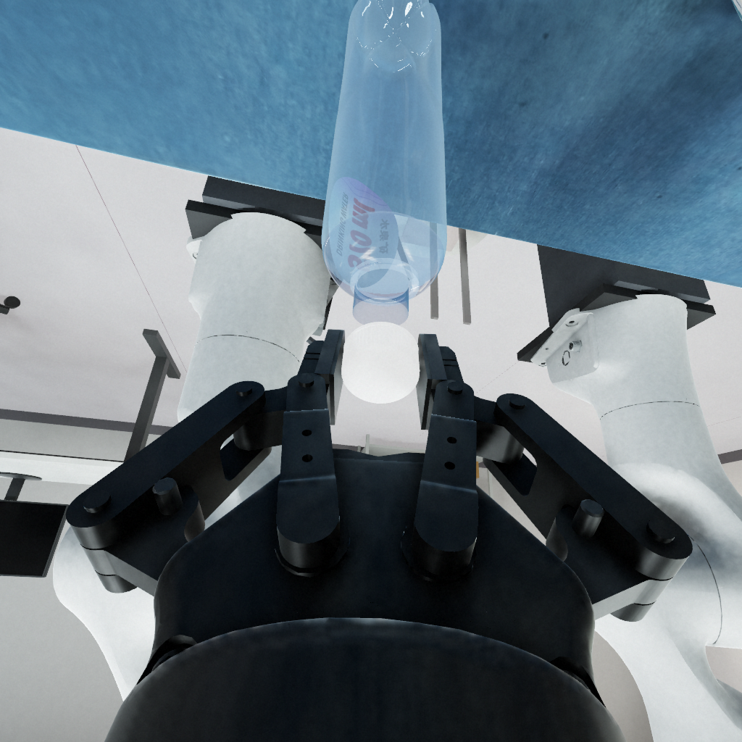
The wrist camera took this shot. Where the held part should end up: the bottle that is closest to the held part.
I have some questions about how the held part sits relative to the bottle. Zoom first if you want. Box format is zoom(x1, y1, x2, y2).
zoom(320, 220, 490, 390)
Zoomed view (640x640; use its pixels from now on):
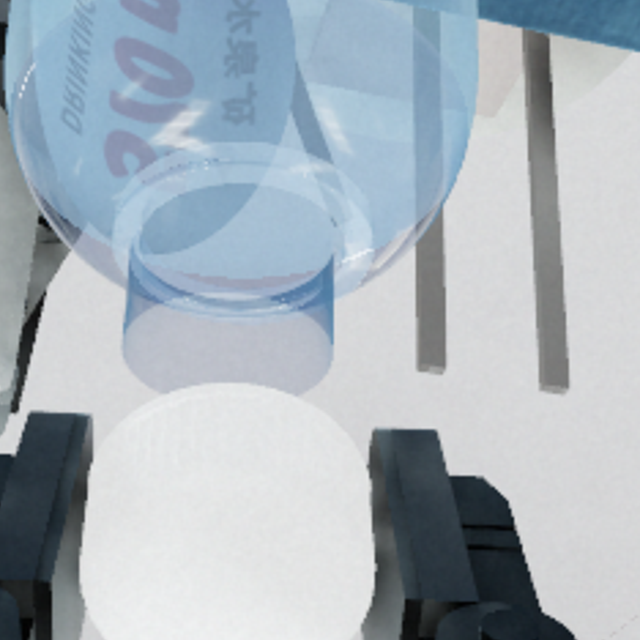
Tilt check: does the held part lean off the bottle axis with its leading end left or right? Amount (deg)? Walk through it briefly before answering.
Leading end at (228, 503)
10 mm back along its center line: (227, 559)
If it were straight, that would be at (224, 585)
The difference has a component of 1.7 px right
At about 9.28 px/mm, that's 1.7 / 9.28 = 0.2 mm
Its back end leans asin(0.2 / 10) = 1° that way, so its leading end points left
Answer: Left, 1 degree
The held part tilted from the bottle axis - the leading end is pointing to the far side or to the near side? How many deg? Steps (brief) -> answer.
If it were straight, the held part would be seen about 63° from end-on
It's seen about 37° from end-on
Its back end leans 63 - 37 = 26° to the near side, so its leading end points to the far side
Answer: Far side, 26 degrees
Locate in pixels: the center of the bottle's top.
(242, 251)
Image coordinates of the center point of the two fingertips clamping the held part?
(227, 524)
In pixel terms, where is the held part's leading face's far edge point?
(224, 612)
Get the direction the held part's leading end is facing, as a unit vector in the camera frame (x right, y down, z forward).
[0.03, -0.63, 0.78]
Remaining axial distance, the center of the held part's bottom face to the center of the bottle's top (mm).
34.0 mm
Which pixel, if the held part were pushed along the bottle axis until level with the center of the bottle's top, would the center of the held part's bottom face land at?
(240, 254)
